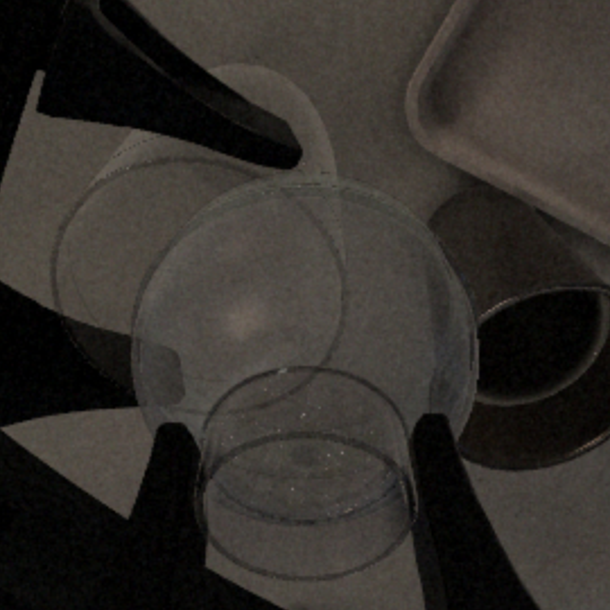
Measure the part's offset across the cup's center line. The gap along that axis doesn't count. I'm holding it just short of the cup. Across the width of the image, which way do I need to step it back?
To the left.

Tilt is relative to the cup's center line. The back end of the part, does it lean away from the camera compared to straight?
No

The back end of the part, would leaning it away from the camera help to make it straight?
Yes

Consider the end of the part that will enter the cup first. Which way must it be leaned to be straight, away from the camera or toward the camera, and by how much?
Toward the camera, 4°
